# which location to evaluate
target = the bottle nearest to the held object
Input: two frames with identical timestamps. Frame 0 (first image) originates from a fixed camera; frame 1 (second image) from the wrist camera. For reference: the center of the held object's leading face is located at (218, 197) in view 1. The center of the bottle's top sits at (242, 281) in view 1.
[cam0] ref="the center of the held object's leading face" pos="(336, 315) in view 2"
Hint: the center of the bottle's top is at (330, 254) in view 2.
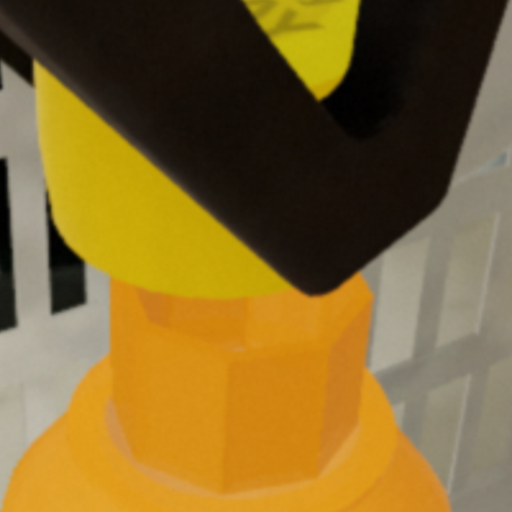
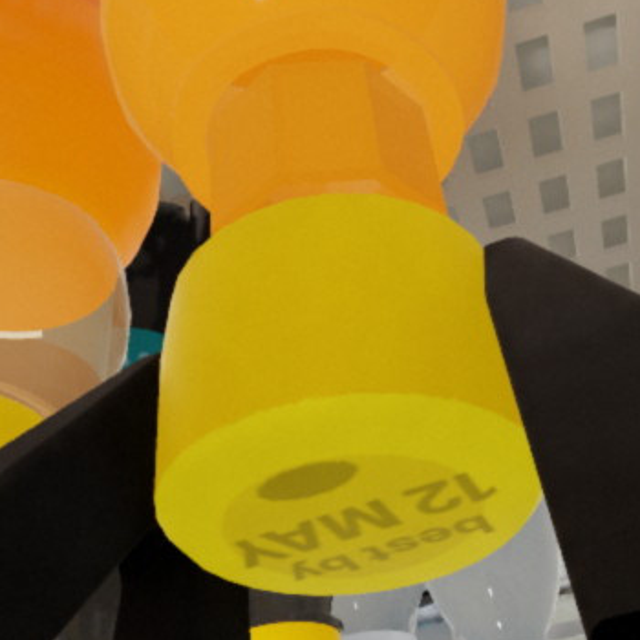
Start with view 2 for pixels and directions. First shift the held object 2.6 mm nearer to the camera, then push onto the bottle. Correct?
Not yet. That move goes the wrong way. Swing the held object's back end 3 degrees further from the camera, pivoting on its leading end. Move the held object 2.6 mm further from the camera. Then guide it straight on.
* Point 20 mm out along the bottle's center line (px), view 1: (253, 75)
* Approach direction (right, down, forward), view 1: [-0.11, 0.74, 0.66]
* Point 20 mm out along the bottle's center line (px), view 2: (352, 444)
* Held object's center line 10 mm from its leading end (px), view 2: (345, 414)
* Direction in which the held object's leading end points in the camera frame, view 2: [-0.08, -0.73, 0.67]
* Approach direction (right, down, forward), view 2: [-0.10, -0.77, 0.63]
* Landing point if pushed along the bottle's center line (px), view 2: (327, 236)
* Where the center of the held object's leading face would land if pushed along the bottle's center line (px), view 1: (214, 286)
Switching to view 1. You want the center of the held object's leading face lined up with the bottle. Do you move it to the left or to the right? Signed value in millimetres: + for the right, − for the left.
2.4
